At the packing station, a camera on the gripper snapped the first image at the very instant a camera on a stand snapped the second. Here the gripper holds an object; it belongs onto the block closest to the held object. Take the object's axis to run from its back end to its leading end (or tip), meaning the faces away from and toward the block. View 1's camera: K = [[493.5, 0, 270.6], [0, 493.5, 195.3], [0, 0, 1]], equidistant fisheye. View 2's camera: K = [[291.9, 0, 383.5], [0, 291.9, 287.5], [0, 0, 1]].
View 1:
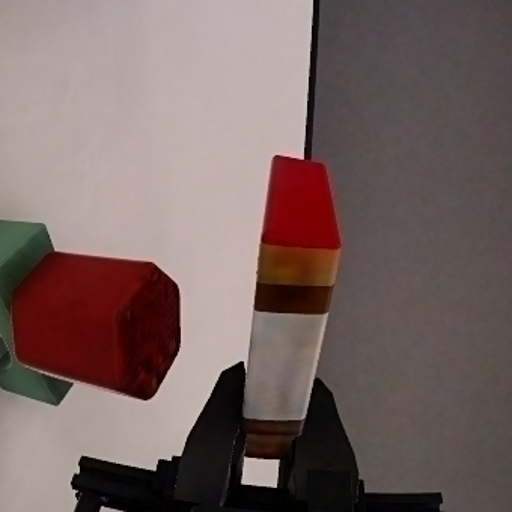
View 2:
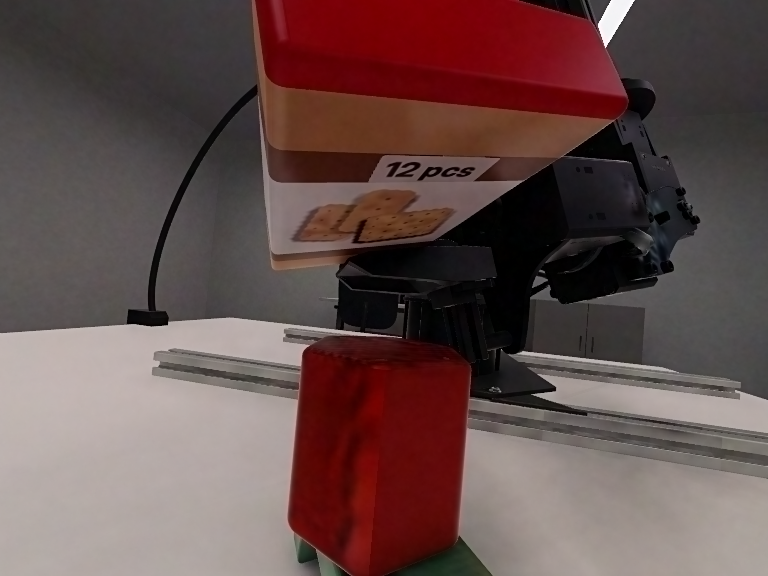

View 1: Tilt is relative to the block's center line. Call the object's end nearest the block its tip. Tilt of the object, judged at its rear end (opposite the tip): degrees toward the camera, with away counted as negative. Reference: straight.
-16.4°

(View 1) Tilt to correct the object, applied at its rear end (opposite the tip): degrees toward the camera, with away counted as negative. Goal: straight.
16.4°

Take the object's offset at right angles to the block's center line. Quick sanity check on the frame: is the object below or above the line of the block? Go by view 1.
Above
